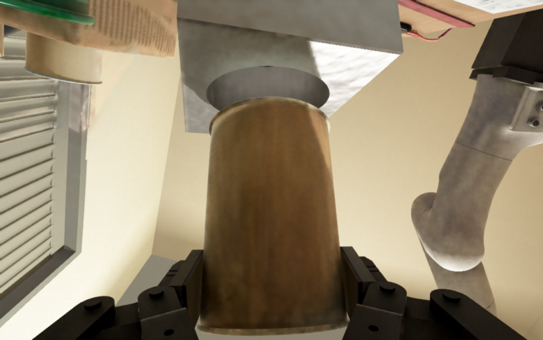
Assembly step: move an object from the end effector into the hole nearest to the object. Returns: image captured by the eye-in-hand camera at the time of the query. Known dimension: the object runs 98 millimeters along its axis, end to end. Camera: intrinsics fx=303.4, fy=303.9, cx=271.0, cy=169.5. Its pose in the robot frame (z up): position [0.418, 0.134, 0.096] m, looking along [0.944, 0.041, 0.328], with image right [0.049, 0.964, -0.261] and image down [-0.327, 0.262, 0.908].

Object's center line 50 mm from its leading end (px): [272, 218]

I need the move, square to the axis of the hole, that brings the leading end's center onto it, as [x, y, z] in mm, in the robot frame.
[-4.4, -1.2, -2.5]
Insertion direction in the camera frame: [-0.01, -0.98, 0.21]

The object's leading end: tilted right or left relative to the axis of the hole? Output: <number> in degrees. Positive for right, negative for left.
-1.0

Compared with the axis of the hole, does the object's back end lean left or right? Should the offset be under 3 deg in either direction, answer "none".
none

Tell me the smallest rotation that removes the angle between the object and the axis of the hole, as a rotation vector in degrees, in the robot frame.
[1, 9, -2]

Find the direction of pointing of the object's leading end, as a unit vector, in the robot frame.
[0.65, -0.26, -0.72]

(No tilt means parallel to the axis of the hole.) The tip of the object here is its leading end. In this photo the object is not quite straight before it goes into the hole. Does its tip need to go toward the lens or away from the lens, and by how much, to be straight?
Toward the lens, 9.1°

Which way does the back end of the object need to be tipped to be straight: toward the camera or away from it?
The back end needs to be tipped away from the camera.
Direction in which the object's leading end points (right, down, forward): [-0.03, -0.93, 0.36]

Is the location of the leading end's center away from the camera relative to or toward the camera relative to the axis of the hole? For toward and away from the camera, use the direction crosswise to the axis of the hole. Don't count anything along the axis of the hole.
Away

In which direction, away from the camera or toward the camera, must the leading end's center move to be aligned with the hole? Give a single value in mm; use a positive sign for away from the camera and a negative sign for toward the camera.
-5
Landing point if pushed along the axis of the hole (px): [269, 102]
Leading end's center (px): [269, 130]
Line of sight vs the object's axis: 61.2 deg
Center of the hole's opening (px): [268, 98]
